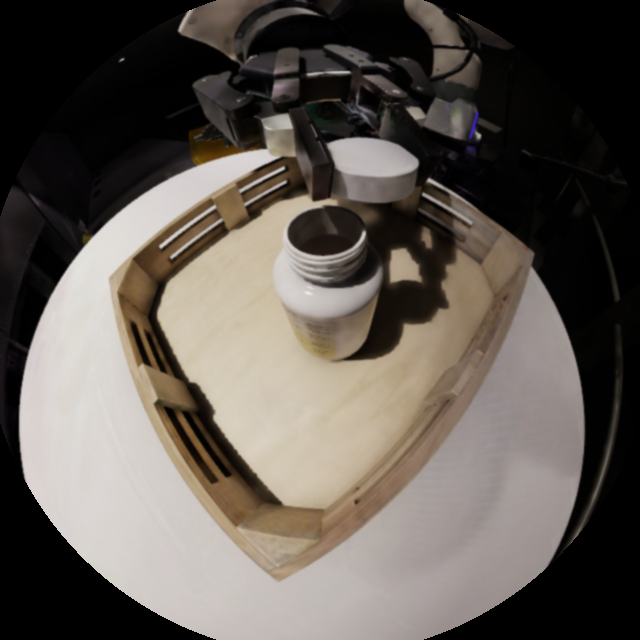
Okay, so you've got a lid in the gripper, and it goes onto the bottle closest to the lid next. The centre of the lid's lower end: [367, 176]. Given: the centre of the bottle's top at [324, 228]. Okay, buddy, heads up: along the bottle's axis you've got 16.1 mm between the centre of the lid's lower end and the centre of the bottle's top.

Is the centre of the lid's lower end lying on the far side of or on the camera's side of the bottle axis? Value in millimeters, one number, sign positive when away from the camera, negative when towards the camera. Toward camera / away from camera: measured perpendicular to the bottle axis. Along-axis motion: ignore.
17
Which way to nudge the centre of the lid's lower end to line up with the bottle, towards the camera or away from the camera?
towards
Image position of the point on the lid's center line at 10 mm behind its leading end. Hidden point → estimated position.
[368, 156]
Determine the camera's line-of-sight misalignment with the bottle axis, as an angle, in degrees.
49.2
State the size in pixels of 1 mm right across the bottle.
2.4
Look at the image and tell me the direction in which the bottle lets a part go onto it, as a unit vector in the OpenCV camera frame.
[0.07, 0.45, 0.89]
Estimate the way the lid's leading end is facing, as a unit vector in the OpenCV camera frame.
[0.08, 0.43, 0.90]
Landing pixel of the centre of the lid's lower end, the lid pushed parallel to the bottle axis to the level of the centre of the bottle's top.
[365, 206]
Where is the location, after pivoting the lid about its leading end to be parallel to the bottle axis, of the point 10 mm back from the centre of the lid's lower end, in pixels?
[368, 156]
